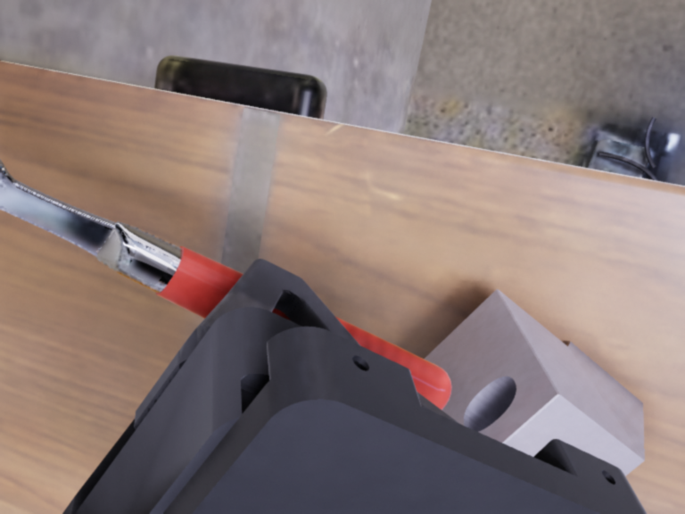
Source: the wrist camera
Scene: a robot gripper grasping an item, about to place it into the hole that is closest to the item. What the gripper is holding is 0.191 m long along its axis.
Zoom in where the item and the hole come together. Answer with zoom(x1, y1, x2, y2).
zoom(400, 340, 550, 490)
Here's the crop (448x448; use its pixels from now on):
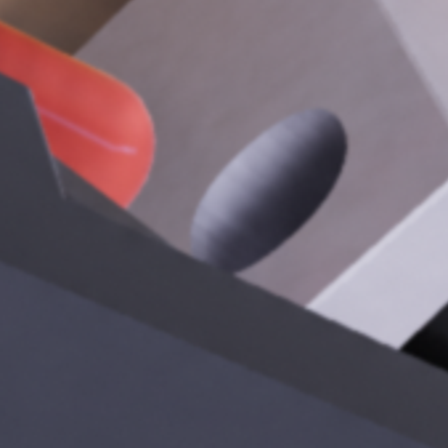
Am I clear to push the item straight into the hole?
No. Swing the item's back end 8° toward the top of the picture and 4° further from the camera, pivoting on its leading end. Shift the item 7.5 mm toward the top of the picture and 2.8 mm nearer to the camera. Then push it straight in.
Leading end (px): [121, 182]
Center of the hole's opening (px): [266, 191]
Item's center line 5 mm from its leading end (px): [82, 163]
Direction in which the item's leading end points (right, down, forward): [0.79, 0.44, 0.42]
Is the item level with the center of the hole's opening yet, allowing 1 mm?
No
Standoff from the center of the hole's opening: 12.2 mm
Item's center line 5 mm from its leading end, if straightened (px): [85, 156]
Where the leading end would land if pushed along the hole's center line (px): [208, 244]
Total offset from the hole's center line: 8.0 mm
